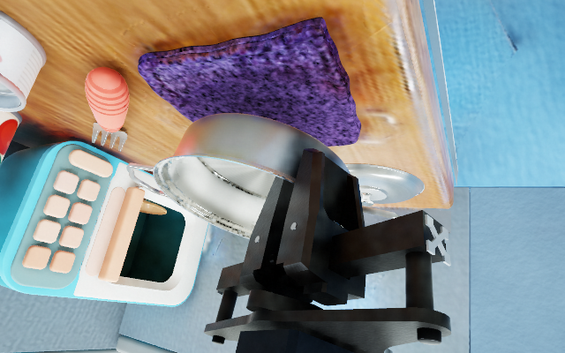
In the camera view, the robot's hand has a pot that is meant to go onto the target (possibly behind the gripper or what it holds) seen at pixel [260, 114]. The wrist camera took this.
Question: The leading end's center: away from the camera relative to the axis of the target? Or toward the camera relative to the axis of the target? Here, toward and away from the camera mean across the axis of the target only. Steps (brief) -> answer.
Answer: Leading end at (268, 164), target at (260, 114)
Gap along the axis ≈ 35.7 mm
Pushed straight on, it lands at (280, 107)
Its miss has a component of 10.5 px toward the camera
Scale that way ≈ 0.83 px/mm
Offset = 10.5 / 0.83 = 12.7 mm
Final answer: Toward

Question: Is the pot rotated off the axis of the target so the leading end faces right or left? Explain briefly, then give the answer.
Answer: Leading end at (268, 164)
20 mm back along its center line: (257, 197)
If it were straight, that would be at (261, 200)
The difference has a component of 5.4 px left
At about 1.93 px/mm, that's 5.4 / 1.93 = 2.8 mm
Its back end leans asin(2.8 / 20) = 8° that way, so its leading end points right
Final answer: Right

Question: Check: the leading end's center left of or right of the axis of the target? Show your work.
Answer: Leading end at (268, 164), target at (260, 114)
Gap along the axis ≈ 35.7 mm
Pushed straight on, it lands at (280, 107)
Its miss has a component of 18.2 px right
Scale that way ≈ 1.7 px/mm
Offset = 18.2 / 1.7 = 10.7 mm
Final answer: Right

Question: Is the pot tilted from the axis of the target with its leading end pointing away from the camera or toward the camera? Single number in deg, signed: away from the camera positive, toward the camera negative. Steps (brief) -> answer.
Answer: If it were straight, the pot would be seen about 70° from end-on
It's seen about 64° from end-on
Its back end leans 70 - 64 = 6° toward the camera, so its leading end points away from the camera
Final answer: 6

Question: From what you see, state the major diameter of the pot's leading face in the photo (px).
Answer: 170 px

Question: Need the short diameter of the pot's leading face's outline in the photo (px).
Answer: 77 px

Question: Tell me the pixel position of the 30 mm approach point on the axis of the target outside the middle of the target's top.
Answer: (250, 159)

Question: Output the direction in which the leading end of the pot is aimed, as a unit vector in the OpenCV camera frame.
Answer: [0.29, -0.86, 0.43]
